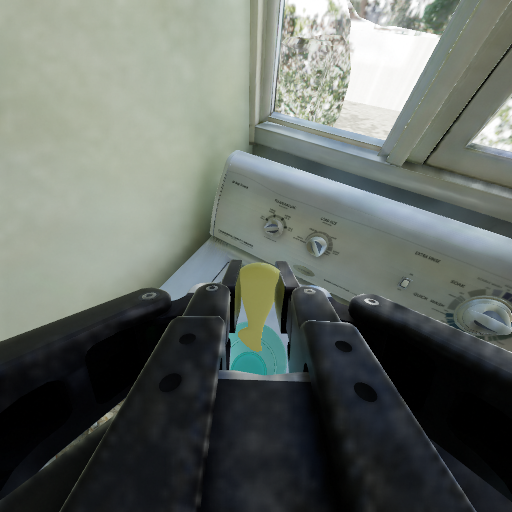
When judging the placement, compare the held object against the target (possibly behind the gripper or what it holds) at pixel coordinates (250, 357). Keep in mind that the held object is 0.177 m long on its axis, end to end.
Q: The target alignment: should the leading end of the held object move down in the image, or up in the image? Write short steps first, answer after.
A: Leading end at (256, 351), target at (250, 357)
Gap along the axis ≈ 5.3 mm
Pushed straight in, it lands at (256, 352)
Its miss has a component of 5.3 px up in the image
Scale that way ≈ 0.93 px/mm
Offset = 5.3 / 0.93 = 5.7 mm
Answer: Down
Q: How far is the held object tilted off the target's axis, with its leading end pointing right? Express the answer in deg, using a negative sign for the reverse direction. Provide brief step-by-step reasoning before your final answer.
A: Leading end at (256, 351)
50 mm back along its center line: (258, 340)
If it were straight, that would be at (259, 340)
The difference has a component of 0.9 px left
At about 1.03 px/mm, that's 0.9 / 1.03 = 0.9 mm
Its top leans asin(0.9 / 50) = 1° that way, so its leading end points right
Answer: 1
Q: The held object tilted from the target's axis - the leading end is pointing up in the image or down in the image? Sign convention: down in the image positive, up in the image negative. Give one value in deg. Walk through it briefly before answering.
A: Leading end at (256, 351)
50 mm back along its center line: (258, 340)
If it were straight, that would be at (259, 340)
The difference has a component of 0.4 px up in the image
At about 1.09 px/mm, that's 0.4 / 1.09 = 0.4 mm
Its top leans asin(0.4 / 50) = 0° that way
Answer: 0
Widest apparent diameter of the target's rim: 79 px
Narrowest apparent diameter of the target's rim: 70 px
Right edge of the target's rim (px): (285, 357)
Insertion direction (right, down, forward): [-0.05, 0.61, 0.79]
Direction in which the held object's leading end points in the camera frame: [-0.03, 0.61, 0.79]
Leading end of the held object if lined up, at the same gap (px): (250, 356)
